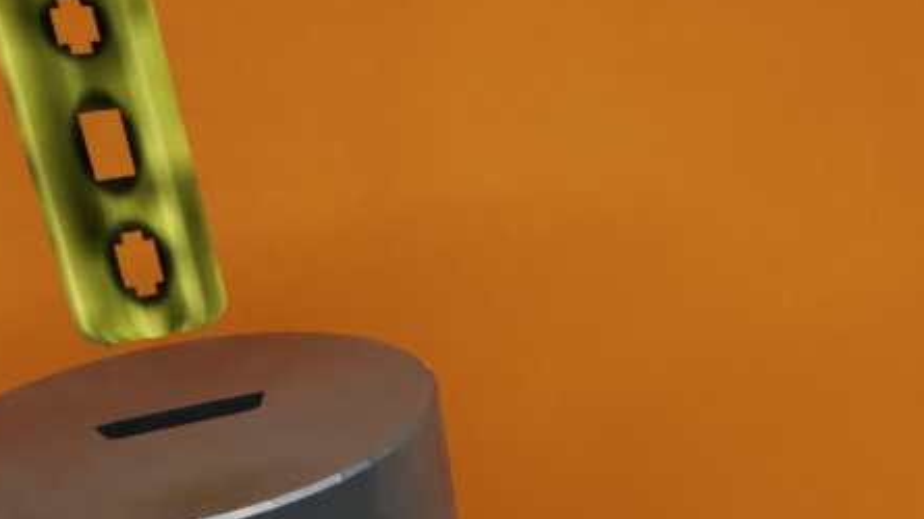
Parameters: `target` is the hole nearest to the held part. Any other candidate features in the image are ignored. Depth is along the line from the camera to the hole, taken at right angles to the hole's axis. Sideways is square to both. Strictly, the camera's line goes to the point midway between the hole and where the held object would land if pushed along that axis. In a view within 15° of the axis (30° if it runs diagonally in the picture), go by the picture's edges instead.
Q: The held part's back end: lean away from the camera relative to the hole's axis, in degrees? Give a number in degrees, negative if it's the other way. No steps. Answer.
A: 9.1

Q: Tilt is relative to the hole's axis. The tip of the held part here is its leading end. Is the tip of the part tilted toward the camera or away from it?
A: toward

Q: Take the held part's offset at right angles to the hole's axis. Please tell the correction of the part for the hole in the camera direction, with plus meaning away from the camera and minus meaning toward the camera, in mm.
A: +5.6 mm
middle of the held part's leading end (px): (158, 336)
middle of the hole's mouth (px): (183, 415)
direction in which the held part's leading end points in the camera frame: [0.14, 0.95, 0.27]
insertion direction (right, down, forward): [0.05, 0.92, 0.40]
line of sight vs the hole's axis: 69.4°
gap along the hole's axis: 10.5 mm
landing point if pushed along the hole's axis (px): (183, 436)
